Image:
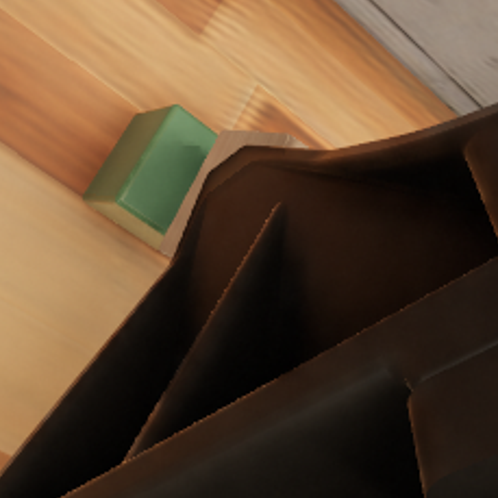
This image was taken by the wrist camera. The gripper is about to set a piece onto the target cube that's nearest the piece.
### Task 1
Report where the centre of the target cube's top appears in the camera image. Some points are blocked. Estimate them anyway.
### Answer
(190, 180)
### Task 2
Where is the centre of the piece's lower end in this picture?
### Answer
(241, 217)
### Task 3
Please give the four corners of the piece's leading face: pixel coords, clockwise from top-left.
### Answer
(221, 128), (315, 189), (261, 306), (156, 249)
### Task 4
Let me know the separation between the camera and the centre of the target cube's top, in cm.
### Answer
16.6 cm
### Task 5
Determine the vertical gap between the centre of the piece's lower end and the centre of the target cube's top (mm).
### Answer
21.1
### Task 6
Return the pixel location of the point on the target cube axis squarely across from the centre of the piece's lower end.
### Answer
(231, 180)
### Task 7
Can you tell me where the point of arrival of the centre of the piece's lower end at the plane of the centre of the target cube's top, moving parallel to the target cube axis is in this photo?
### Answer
(199, 213)
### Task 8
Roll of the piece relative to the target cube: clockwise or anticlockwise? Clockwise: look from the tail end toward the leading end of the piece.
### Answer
anticlockwise
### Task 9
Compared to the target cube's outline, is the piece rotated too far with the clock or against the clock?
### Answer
against
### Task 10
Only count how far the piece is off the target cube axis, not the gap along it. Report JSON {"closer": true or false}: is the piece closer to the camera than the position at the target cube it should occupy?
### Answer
{"closer": false}
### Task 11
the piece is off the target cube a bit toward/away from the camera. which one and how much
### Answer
away, 3.3 mm
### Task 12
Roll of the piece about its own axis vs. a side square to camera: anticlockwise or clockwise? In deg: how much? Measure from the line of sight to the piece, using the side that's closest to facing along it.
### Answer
10.4 deg clockwise
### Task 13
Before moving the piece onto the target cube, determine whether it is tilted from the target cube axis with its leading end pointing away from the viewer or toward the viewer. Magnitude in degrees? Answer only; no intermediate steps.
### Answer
2.6 deg away
